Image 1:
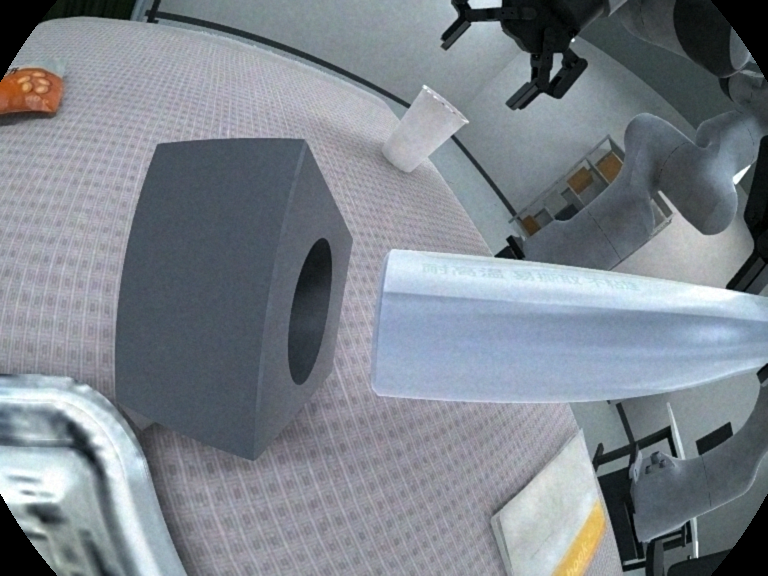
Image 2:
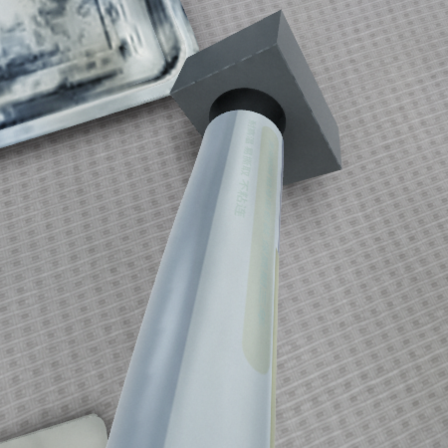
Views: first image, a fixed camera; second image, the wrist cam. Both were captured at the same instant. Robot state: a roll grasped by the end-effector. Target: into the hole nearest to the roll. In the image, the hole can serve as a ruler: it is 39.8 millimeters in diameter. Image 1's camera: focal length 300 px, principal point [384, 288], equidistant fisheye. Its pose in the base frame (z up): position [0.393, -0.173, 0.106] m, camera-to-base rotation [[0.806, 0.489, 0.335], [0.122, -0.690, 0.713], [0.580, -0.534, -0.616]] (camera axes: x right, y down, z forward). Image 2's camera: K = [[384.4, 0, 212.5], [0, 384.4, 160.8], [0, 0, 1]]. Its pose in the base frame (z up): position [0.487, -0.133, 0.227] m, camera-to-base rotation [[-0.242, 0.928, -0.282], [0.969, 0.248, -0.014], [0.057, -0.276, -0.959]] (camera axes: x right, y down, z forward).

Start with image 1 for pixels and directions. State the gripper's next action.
Swing the roll's tail end 4 degrees down in the image and 4 degrees farther from the camera, pivoting on its leading end. Then guide it straight in.
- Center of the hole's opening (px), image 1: [313, 311]
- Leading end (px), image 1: [380, 321]
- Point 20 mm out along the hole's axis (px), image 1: [387, 324]
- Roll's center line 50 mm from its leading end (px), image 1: [556, 332]
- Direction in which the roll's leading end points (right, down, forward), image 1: [-0.99, -0.07, 0.08]
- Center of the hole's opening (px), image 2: [246, 121]
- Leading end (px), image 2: [243, 143]
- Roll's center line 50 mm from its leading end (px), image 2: [231, 216]
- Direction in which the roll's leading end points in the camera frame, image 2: [0.15, -0.59, 0.79]
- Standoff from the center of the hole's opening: 18 mm
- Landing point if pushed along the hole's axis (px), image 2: [247, 121]
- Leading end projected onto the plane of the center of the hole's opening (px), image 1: [314, 310]
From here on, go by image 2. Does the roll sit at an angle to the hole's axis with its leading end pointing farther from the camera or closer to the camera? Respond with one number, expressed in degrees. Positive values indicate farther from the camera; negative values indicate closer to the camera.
6
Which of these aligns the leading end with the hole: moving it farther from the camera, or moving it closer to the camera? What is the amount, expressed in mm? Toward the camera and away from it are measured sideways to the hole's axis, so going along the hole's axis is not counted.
0 mm
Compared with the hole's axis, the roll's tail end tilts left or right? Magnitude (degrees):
Right, 1 degree
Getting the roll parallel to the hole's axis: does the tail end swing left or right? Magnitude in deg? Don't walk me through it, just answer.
Left, 1 degree
